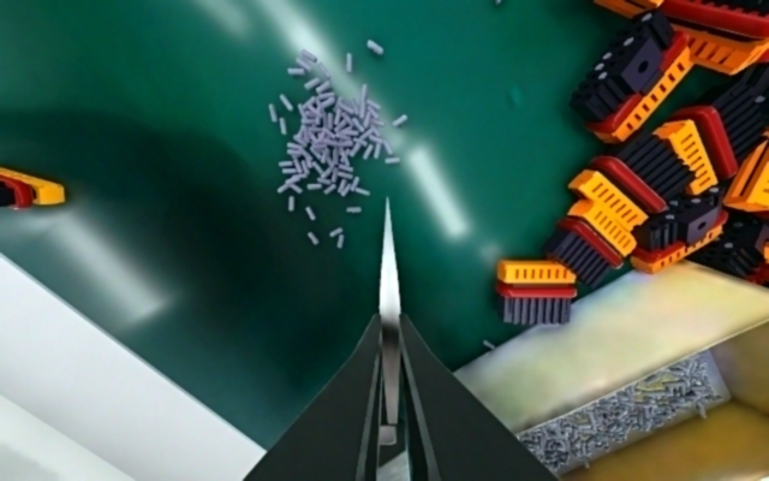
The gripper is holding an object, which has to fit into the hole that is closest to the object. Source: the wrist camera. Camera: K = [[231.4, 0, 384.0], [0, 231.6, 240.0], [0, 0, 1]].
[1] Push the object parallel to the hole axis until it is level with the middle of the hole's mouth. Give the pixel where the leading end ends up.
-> (393, 426)
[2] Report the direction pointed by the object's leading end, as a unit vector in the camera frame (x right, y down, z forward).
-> [0.03, 0.95, 0.31]
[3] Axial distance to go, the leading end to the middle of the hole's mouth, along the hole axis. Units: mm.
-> 3.3 mm
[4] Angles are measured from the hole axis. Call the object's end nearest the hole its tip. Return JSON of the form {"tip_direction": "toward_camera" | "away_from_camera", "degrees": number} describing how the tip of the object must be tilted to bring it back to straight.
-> {"tip_direction": "toward_camera", "degrees": 3.0}
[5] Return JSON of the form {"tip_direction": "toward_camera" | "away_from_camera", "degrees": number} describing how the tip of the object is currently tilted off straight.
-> {"tip_direction": "away_from_camera", "degrees": 3.0}
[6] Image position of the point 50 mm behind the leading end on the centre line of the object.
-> (390, 348)
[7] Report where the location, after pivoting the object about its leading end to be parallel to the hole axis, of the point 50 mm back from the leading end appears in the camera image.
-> (384, 345)
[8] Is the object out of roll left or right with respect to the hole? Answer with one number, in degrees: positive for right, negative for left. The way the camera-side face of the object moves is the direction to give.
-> 1.5
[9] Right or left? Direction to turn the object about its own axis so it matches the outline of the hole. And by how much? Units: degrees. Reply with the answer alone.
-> left, 1.5°
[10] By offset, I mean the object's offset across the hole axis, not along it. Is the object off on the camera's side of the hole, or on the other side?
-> the other side
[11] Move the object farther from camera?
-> No
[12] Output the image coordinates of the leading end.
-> (392, 422)
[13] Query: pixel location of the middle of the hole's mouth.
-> (381, 434)
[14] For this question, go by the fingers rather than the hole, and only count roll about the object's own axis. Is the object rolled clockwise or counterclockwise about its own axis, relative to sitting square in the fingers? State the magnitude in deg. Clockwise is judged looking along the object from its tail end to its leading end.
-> clockwise, 0.9°
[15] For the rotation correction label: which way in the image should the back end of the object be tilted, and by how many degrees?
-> Left, 3.3°
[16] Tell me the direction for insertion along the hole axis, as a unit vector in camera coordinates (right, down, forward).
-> [0.09, 0.96, 0.26]
